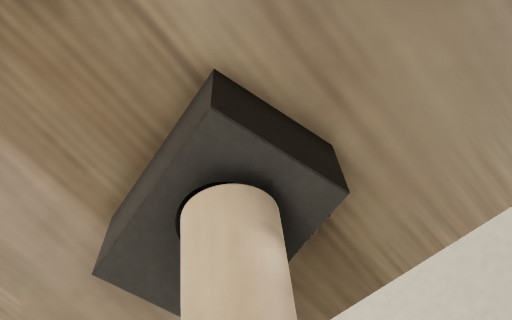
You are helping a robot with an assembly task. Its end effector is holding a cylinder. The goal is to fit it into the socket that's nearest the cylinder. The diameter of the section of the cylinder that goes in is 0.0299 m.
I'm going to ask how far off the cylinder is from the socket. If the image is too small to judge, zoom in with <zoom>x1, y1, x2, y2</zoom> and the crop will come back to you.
<zoom>70, 30, 360, 320</zoom>
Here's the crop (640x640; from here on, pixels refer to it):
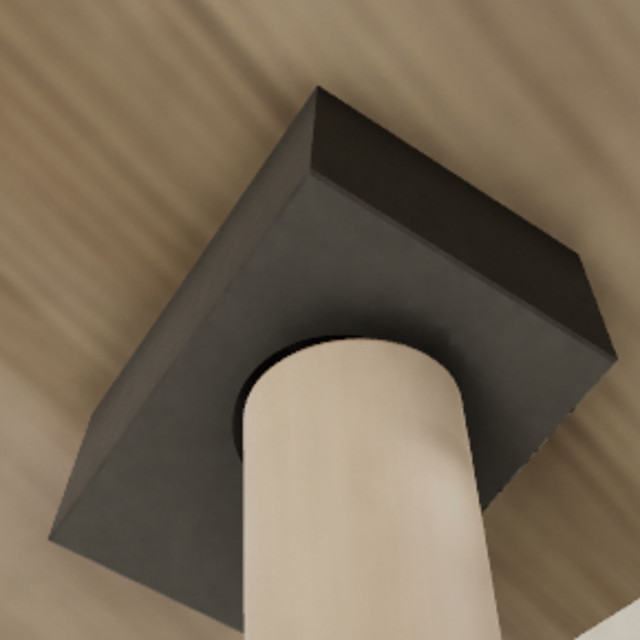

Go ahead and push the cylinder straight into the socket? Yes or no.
No. Swing the cylinder's back end 5° left and 16° closer to the camera, pivoting on its leading end. Shift the cylinder 1 mm left and 8 mm farther from the camera. Then guide it straight in.
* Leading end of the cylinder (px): (353, 410)
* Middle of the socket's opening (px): (342, 429)
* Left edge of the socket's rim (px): (231, 428)
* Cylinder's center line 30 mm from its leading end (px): (372, 603)
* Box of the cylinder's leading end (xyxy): [244, 335, 460, 476]
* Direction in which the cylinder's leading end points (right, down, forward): [-0.11, -0.69, 0.72]
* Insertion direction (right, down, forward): [-0.04, -0.46, 0.89]
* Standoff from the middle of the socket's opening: 8 mm
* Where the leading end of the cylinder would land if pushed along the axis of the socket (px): (353, 379)
